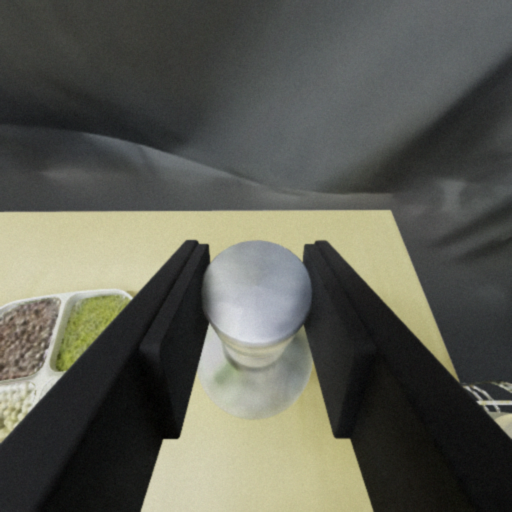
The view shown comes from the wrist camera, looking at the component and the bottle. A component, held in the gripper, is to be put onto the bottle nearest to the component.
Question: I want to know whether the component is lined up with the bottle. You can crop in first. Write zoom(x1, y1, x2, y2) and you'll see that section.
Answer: zoom(200, 270, 330, 400)
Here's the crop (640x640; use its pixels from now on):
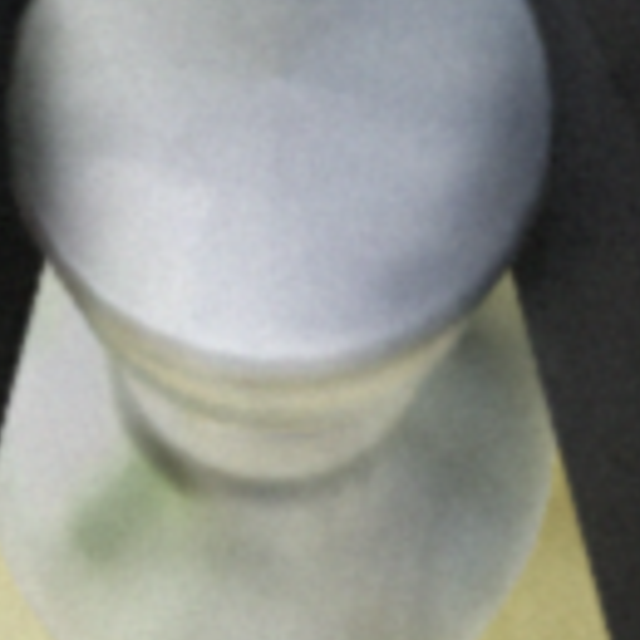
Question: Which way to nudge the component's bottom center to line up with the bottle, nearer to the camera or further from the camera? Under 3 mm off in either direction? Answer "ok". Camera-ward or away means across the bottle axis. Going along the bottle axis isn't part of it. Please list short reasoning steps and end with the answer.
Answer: Bottom at [276, 204], bottle at [278, 230]
Gap along the axis ≈ 4.5 mm
Pushed straight on, it lands at [275, 225]
Its miss has a component of 4.3 px further from the camera
Scale that way ≈ 13.93 px/mm
Offset = 4.3 / 13.93 = 0.3 mm
Answer: ok
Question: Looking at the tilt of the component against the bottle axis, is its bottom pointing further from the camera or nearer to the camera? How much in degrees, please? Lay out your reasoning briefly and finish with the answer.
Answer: If it were straight, the component would be seen about 19° from end-on
It's seen about 17° from end-on
Its tail end leans 19 - 17 = 2° nearer to the camera, so its bottom points further from the camera
Answer: 2 deg further
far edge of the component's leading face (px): [288, 10]
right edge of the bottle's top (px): [471, 242]
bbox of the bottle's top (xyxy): [84, 55, 467, 436]
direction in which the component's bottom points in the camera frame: [-0.01, 0.49, 0.87]
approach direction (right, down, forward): [-0.02, 0.52, 0.85]
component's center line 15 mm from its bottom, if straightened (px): [281, 118]
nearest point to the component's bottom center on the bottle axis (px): [279, 209]
